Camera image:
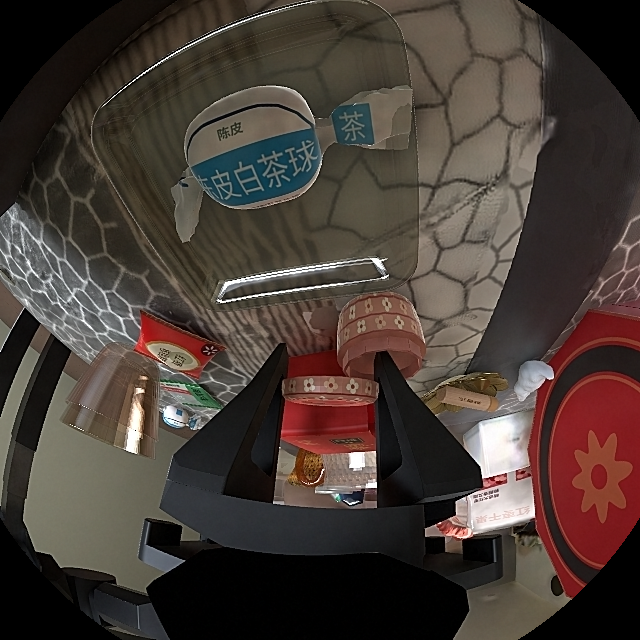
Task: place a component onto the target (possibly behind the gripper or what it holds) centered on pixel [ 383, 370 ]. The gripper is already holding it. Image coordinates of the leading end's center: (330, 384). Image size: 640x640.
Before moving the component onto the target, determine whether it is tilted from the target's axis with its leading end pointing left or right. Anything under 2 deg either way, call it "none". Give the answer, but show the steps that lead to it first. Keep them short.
Leading end at (330, 384)
10 mm back along its center line: (329, 405)
If it were straight, that would be at (329, 404)
The difference has a component of 1.0 px left
At about 2.16 px/mm, that's 1.0 / 2.16 = 0.5 mm
Its rear end leans asin(0.5 / 10) = 3° that way, so its leading end points right
=> right
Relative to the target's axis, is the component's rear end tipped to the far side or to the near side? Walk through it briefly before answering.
Leading end at (330, 384)
10 mm back along its center line: (329, 405)
If it were straight, that would be at (329, 404)
The difference has a component of 1.9 px to the far side
At about 0.74 px/mm, that's 1.9 / 0.74 = 2.6 mm
Its rear end leans asin(2.6 / 10) = 15° that way, so its leading end points to the near side
=> far side
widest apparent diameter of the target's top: 79 px
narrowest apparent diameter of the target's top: 36 px
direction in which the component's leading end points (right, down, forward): [0.04, -0.92, 0.39]
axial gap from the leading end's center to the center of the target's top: 7.2 mm
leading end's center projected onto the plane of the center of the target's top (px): (330, 371)
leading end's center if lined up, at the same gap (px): (384, 383)
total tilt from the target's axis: 15 deg
